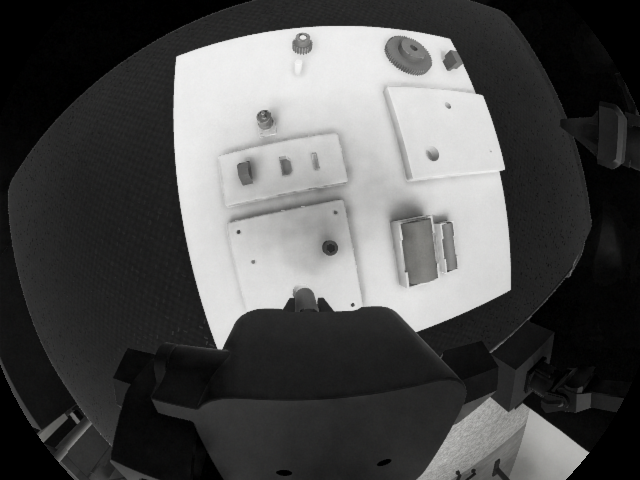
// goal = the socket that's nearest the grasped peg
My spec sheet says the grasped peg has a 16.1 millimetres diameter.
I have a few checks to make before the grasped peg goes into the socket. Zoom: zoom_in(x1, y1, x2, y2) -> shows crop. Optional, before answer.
zoom_in(270, 240, 370, 340)
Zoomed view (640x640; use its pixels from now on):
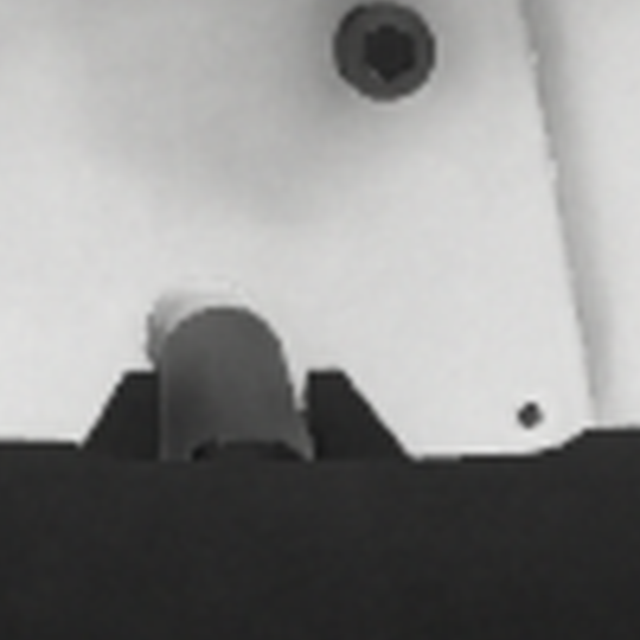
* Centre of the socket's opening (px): (203, 337)
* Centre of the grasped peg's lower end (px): (222, 364)
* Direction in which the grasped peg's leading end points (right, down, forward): [-0.10, -0.06, 0.99]
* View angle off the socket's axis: 16°
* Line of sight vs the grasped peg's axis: 17°
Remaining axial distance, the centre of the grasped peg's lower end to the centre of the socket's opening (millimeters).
Unclear from this far: probably 10 to 33 mm. A closer look would help.
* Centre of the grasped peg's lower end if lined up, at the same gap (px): (209, 389)
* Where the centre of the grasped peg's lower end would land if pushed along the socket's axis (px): (215, 315)
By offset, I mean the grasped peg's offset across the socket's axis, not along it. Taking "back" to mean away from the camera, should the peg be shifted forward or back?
back
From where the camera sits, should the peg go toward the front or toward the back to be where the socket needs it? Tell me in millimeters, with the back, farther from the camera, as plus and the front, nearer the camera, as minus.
+3.1 mm
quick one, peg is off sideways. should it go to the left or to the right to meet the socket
to the left
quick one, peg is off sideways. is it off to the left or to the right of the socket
to the right
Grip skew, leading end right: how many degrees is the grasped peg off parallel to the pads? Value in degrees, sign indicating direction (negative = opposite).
0
